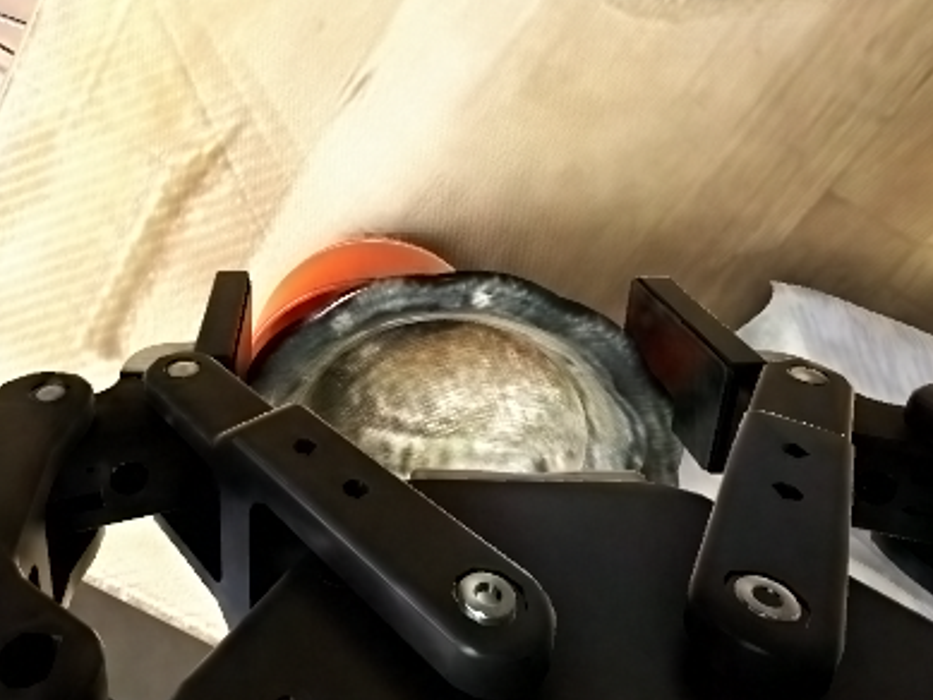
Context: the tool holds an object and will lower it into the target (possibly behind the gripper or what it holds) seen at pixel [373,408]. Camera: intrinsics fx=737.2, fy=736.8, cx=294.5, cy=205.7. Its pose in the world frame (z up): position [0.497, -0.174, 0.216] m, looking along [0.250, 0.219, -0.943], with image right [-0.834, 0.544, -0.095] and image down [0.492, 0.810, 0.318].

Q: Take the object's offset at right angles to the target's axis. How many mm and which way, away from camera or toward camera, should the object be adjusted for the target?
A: 12.0 mm away from the camera.
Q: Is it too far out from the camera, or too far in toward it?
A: Too far in toward the camera, 12.0 mm.
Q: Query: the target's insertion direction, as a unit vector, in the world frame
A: [0.00, 0.00, -1.00]
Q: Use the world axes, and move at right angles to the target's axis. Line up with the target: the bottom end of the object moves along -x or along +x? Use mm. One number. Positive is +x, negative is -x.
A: 18.8
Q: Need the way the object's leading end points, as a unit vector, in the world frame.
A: [0.00, -0.01, -1.00]
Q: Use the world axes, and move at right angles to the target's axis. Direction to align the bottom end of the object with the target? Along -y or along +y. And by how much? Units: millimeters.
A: 4.0 mm +y
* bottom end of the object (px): (433, 402)
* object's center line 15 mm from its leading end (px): (440, 442)
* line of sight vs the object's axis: 34°
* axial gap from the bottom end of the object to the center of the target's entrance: 16.5 mm
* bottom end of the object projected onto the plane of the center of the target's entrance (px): (428, 365)
